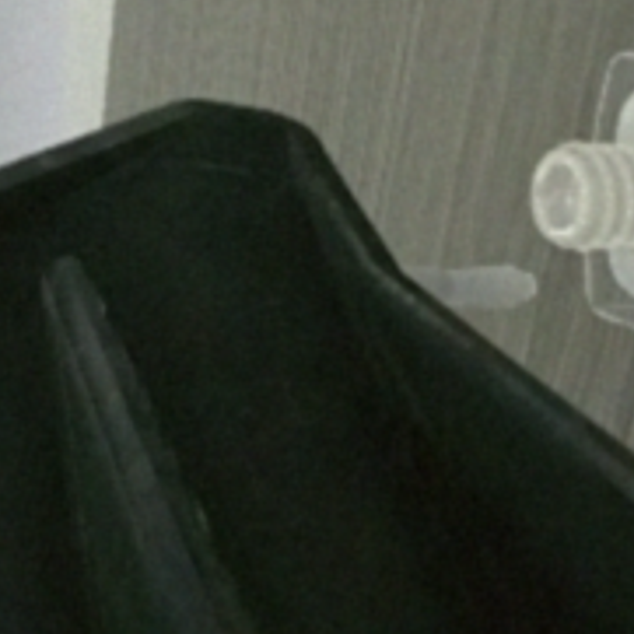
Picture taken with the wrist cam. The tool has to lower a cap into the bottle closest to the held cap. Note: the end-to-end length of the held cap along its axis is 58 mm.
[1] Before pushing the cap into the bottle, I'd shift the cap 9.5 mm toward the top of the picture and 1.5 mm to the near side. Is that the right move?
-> No. Swing the cap's back end 4 degrees to the far side, pivoting on its leading end. Then make that move, and slide it straight in.
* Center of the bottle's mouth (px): (557, 196)
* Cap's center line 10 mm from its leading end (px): (454, 287)
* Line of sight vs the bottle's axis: 54 degrees
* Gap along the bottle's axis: 2.9 mm
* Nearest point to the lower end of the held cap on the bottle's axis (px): (534, 196)
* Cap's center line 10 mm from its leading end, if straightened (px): (450, 289)
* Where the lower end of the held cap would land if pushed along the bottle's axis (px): (552, 284)
